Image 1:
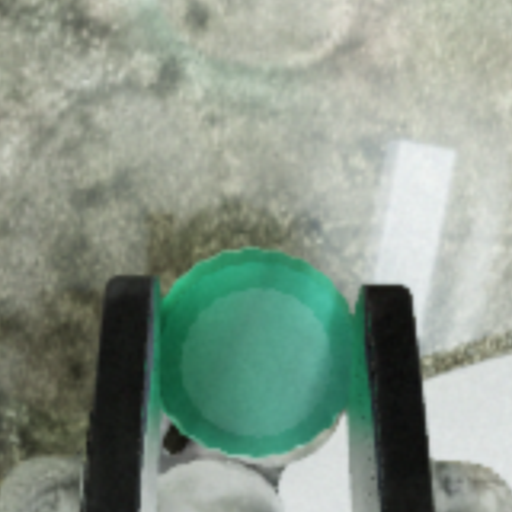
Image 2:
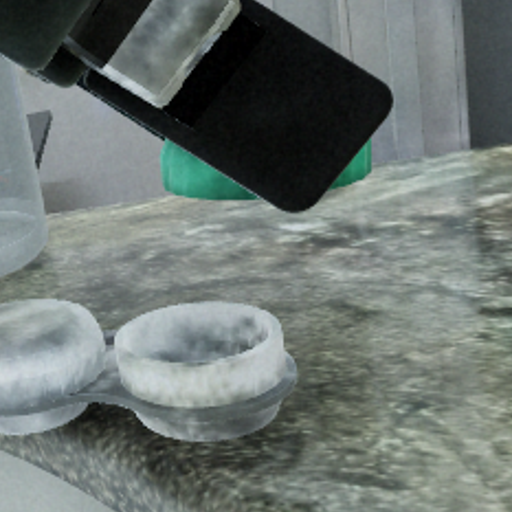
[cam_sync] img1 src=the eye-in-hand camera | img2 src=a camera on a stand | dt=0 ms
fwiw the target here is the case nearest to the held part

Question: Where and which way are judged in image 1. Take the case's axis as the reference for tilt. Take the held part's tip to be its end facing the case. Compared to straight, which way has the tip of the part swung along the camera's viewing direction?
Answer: Away from the camera

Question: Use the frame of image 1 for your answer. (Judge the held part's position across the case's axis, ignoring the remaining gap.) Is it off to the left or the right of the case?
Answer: left

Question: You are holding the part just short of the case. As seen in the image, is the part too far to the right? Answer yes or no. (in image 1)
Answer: No

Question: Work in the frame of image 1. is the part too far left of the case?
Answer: yes

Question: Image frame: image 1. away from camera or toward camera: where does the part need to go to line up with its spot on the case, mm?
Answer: away from camera, 16.4 mm

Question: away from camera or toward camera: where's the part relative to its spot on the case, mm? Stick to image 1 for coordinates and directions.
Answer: toward camera, 16.4 mm

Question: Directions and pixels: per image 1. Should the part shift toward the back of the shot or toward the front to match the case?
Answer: Toward the back
